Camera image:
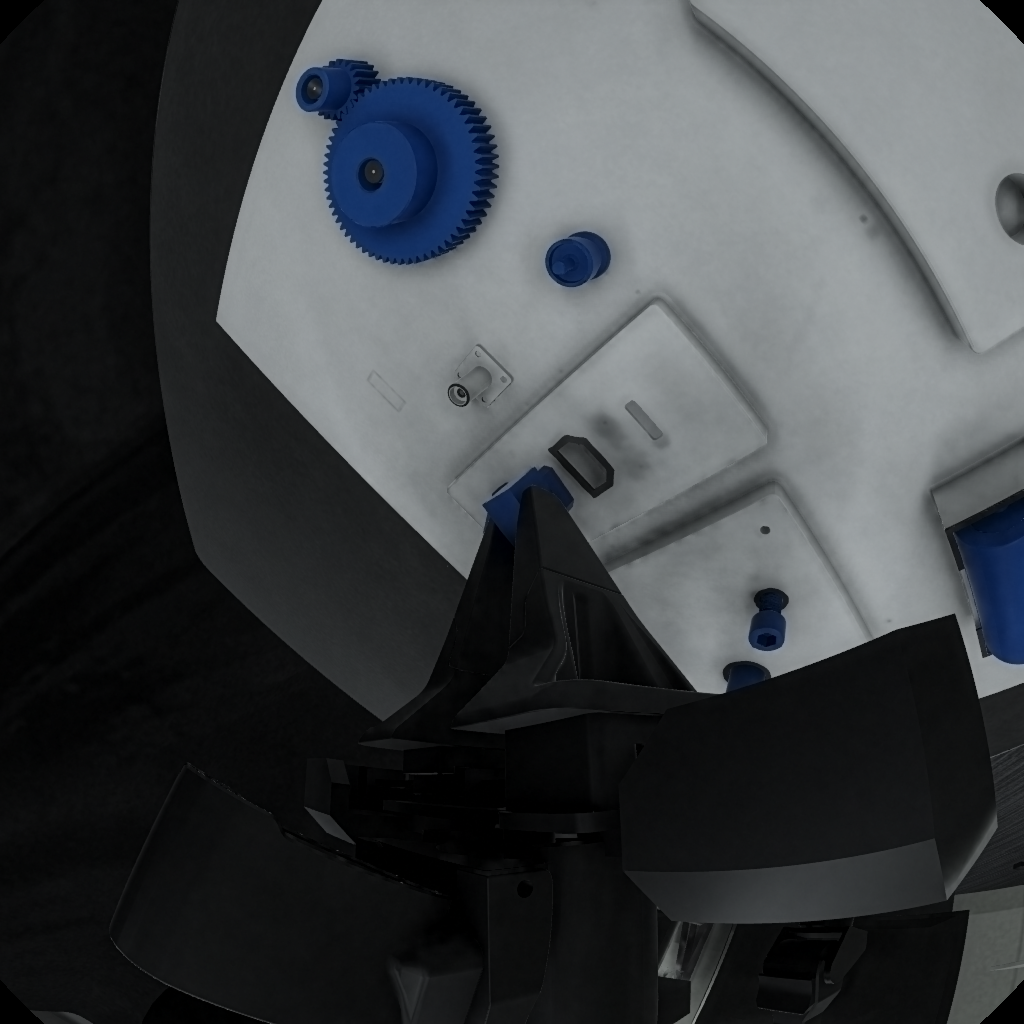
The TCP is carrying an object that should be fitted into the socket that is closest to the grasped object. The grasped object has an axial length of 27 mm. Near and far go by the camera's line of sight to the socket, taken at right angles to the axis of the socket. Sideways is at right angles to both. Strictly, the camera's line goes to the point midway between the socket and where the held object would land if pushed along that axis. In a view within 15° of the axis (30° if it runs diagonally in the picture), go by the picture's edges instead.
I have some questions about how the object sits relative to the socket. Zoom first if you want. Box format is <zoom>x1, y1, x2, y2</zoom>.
<zoom>430, 380, 630, 580</zoom>
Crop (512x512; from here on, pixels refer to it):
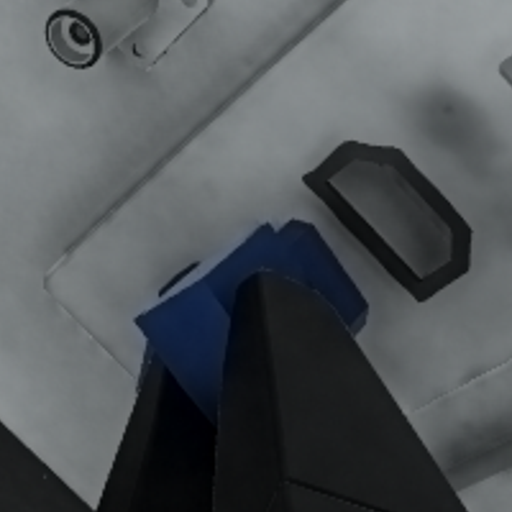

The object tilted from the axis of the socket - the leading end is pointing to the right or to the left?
Right

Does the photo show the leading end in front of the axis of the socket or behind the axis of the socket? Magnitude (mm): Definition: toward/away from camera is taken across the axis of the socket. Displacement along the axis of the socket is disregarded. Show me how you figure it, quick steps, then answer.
Leading end at x=319, y=277, socket at x=396, y=216
Gap along the axis ≈ 8.5 mm
Pushed straight in, it lands at x=343, y=241
Its miss has a component of 50.9 px away from the viewer
Scale that way ≈ 5.85 px/mm
Offset = 50.9 / 5.85 = 8.7 mm
So: 8.7 mm behind

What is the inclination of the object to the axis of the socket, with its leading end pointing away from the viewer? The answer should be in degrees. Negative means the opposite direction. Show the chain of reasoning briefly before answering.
If it were straight, the object would be seen about 43° from end-on
It's seen about 36° from end-on
Its back end leans 43 - 36 = 7° toward the viewer, so its leading end points away from the viewer
So: +7

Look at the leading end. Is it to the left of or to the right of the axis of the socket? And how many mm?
3.9 mm left
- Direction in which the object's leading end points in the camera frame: [0.48, -0.45, 0.75]
